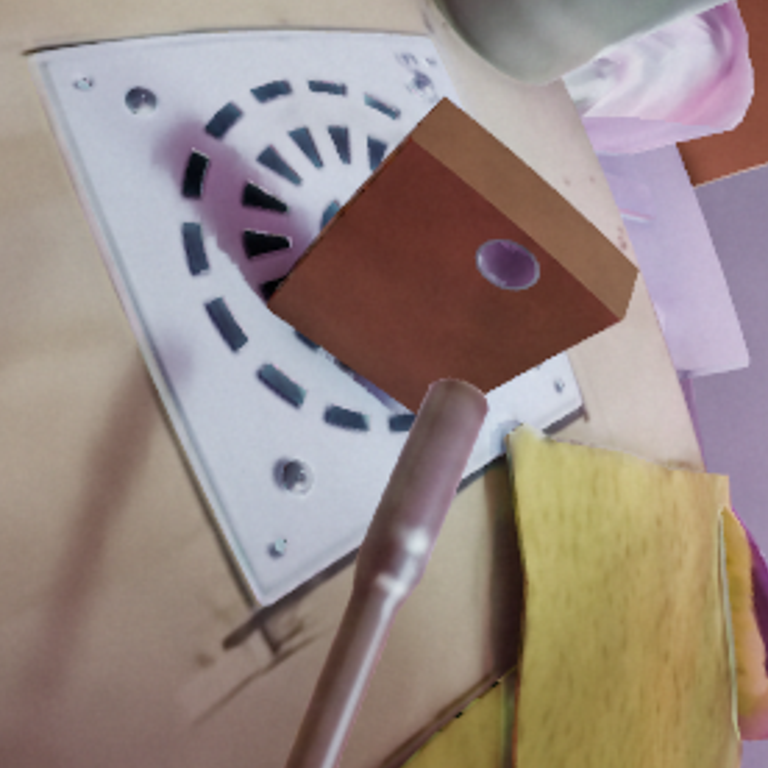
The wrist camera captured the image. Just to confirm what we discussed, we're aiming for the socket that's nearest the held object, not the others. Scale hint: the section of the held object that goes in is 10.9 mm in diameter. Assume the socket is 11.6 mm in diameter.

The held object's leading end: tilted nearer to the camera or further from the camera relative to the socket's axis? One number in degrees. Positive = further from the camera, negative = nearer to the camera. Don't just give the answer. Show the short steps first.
If it were straight, the held object would be seen about 53° from end-on
It's seen about 62° from end-on
Its tail end leans 62 - 53 = 9° further from the camera, so its leading end points nearer to the camera
Answer: -9
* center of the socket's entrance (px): (507, 265)
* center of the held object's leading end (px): (460, 394)
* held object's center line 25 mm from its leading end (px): (407, 520)
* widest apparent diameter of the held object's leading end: 64 px
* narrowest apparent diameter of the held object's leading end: 29 px
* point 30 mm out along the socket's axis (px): (457, 368)
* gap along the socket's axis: 34.6 mm
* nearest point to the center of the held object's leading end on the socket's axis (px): (448, 387)
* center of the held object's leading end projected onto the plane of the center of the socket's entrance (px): (517, 271)
